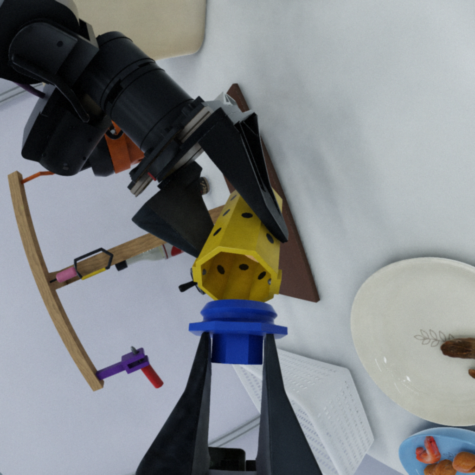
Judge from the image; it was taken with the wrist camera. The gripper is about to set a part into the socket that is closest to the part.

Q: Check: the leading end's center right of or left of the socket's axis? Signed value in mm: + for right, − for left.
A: 5.3

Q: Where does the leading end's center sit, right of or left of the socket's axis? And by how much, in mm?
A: 5.3 mm right

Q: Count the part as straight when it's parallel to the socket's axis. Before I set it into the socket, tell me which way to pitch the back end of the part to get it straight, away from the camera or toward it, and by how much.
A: Toward the camera by 27.0°

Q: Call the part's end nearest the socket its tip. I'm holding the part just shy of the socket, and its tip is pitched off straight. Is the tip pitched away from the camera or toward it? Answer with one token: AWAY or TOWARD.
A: TOWARD

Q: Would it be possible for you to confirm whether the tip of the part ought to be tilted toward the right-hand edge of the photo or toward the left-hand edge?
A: It ought to be tilted toward the right-hand edge.
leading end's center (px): [239, 307]
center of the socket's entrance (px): [235, 281]
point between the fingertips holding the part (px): [238, 343]
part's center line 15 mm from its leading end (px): [237, 336]
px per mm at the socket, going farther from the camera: 1.2
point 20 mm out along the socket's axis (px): [228, 307]
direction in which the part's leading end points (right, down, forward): [0.04, -0.88, 0.48]
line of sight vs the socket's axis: 44.5°
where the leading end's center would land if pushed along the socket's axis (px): [244, 282]
